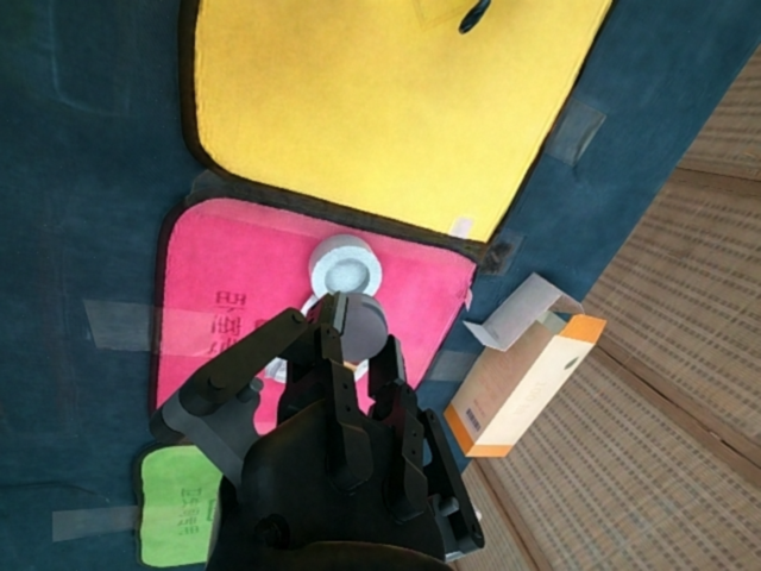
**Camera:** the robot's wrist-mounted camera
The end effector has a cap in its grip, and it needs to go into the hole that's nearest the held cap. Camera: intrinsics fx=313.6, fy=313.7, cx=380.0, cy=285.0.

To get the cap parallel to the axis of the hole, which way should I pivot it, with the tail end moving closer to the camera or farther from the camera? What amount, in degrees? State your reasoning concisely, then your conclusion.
If it were straight, the cap would be seen about 38° from end-on
It's seen about 30° from end-on
Its tail end leans 38 - 30 = 8° closer to the camera, so its leading end points farther from the camera
Final answer: farther, 8 degrees
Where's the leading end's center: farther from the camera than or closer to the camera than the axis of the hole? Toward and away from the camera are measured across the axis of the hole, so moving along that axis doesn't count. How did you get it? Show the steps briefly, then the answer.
Leading end at x=355, y=319, hole at x=347, y=279
Gap along the axis ≈ 77.2 mm
Pushed straight in, it lands at x=336, y=266
Its miss has a component of 15.9 px closer to the camera
Scale that way ≈ 1.01 px/mm
Offset = 15.9 / 1.01 = 15.7 mm
Final answer: closer
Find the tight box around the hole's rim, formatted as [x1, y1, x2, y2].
[324, 258, 370, 298]
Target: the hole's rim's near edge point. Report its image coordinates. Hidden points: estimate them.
x=340, y=260
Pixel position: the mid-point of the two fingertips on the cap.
x=358, y=330
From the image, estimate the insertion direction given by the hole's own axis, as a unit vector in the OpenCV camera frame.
[-0.27, -0.49, 0.83]
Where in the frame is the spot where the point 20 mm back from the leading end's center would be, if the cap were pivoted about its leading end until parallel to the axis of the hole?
x=362, y=338
